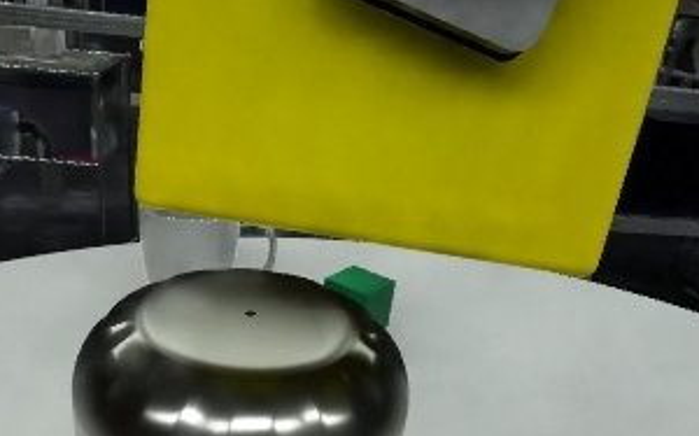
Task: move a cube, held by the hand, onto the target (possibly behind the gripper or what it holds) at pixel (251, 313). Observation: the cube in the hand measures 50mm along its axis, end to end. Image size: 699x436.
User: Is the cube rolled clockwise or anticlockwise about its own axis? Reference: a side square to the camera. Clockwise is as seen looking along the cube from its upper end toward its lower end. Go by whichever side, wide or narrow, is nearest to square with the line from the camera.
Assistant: Anticlockwise
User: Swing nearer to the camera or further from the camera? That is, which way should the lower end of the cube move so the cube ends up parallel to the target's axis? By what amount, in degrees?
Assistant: 9° further
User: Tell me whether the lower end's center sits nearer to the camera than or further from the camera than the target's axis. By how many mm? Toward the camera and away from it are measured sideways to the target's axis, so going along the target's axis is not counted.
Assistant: 16.0 mm further
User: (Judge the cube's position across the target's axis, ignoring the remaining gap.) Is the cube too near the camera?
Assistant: No
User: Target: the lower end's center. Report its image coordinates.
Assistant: (357, 207)
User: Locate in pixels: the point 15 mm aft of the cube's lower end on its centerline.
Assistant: (377, 95)
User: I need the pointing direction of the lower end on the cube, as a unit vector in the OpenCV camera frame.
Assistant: [-0.15, 0.94, 0.31]
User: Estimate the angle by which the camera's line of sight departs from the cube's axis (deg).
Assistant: 82
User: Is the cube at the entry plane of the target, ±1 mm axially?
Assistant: No
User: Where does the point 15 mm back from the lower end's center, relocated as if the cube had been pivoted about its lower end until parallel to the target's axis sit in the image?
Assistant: (373, 96)
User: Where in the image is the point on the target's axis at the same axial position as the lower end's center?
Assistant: (256, 238)
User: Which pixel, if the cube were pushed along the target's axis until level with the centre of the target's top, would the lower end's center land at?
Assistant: (348, 273)
